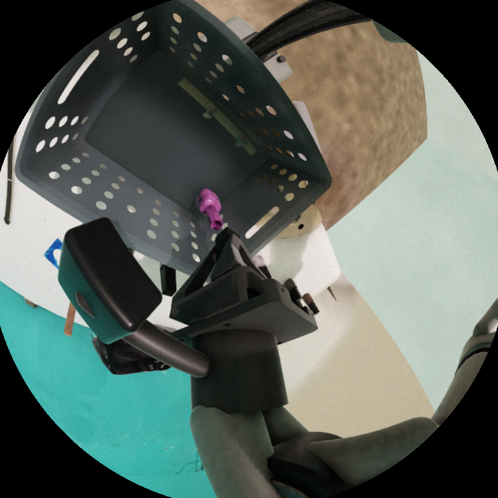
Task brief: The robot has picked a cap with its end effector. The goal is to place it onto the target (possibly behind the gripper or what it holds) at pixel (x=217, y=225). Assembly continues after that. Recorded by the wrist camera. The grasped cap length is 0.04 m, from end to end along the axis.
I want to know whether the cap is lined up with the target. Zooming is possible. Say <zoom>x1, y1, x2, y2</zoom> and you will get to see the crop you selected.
<zoom>170, 180, 270, 280</zoom>
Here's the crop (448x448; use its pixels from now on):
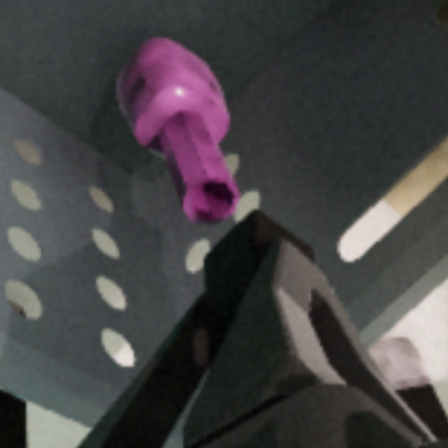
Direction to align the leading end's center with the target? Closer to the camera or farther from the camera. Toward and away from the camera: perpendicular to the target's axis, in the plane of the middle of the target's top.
Closer
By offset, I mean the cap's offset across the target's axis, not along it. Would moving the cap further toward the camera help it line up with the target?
Yes
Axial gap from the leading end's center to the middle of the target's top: 20 mm
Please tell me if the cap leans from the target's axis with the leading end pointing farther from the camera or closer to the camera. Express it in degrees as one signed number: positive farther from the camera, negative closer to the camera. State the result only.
4
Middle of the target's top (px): (211, 201)
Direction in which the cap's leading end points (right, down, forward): [-0.11, -0.66, 0.75]
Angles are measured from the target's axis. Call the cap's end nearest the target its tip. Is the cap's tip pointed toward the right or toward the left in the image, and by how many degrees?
Toward the right, 13°
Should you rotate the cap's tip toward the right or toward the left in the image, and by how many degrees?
Toward the left, 13°
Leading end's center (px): (258, 255)
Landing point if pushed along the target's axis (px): (238, 209)
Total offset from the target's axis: 8 mm
